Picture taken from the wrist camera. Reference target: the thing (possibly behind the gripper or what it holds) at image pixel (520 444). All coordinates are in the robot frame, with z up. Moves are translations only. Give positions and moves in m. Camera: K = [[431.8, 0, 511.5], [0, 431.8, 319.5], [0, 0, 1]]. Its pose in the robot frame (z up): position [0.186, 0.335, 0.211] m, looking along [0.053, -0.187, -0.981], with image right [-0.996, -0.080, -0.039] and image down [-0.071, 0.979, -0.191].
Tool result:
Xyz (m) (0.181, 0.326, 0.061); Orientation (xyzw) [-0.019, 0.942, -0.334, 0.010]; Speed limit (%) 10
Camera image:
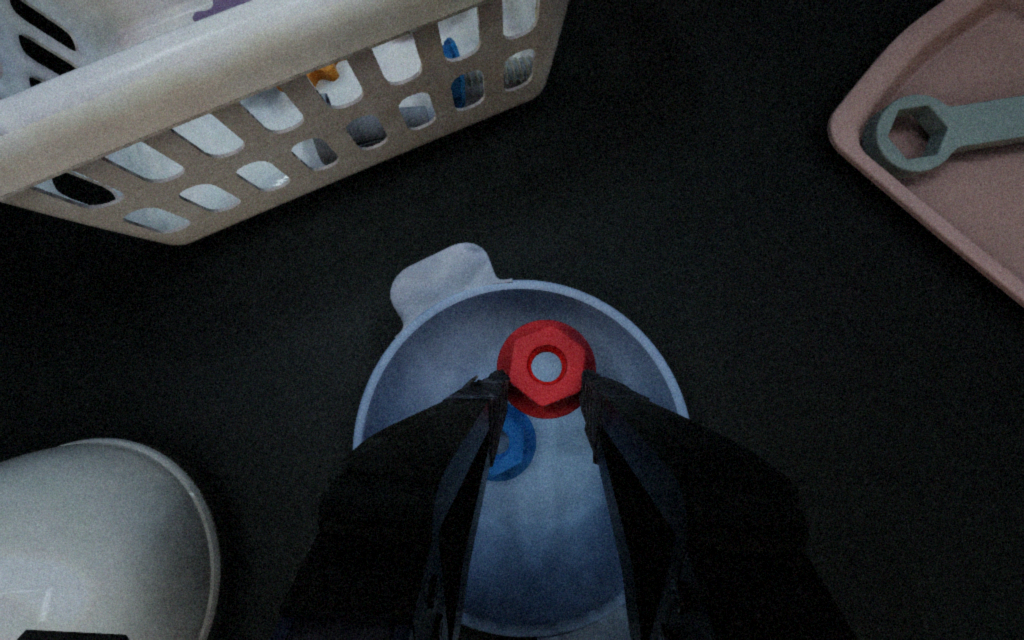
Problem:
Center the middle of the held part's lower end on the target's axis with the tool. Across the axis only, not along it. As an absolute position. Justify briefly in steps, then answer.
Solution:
Now at (0.181, 0.326, 0.061)
Move by (0.007, 0.027, 0.000)
x: 0.181 + 0.007 = 0.188
y: 0.326 + 0.027 = 0.353
z: 0.061 + 0.000 = 0.061
Answer: (0.188, 0.353, 0.061)

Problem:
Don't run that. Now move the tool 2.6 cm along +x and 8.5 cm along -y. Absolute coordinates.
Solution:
(0.207, 0.241, 0.061)

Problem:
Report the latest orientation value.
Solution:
[-0.019, 0.942, -0.334, 0.010]
